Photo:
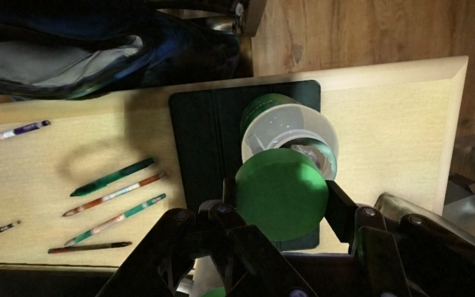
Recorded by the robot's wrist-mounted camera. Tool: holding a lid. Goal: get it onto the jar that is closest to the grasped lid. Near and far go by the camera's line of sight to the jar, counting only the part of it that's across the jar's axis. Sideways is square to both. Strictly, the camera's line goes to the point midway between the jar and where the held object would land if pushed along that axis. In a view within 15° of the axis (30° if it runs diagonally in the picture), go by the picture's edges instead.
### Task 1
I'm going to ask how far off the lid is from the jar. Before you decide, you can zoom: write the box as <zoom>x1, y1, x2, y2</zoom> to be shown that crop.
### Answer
<zoom>150, 50, 370, 270</zoom>
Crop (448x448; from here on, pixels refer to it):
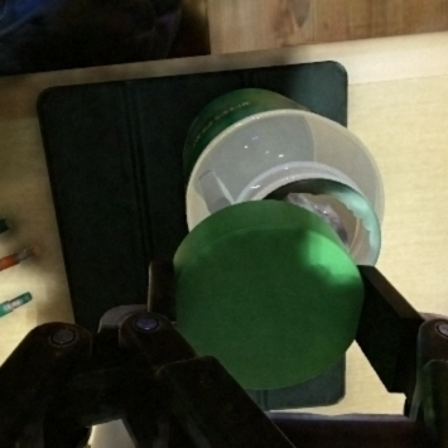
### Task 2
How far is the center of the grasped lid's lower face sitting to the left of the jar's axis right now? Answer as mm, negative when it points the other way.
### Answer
20.7
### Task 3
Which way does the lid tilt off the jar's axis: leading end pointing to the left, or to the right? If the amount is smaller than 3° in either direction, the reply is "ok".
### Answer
ok
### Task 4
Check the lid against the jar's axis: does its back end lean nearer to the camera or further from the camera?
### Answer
Further
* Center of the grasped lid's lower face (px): [258, 282]
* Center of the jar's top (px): [310, 247]
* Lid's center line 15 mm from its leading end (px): [266, 307]
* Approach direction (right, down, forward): [-0.01, -0.30, 0.95]
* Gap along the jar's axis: 4.9 mm
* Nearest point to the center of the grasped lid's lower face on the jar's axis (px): [314, 253]
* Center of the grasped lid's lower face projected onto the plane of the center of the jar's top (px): [256, 276]
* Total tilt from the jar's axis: 5°
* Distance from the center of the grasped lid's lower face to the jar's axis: 20.7 mm
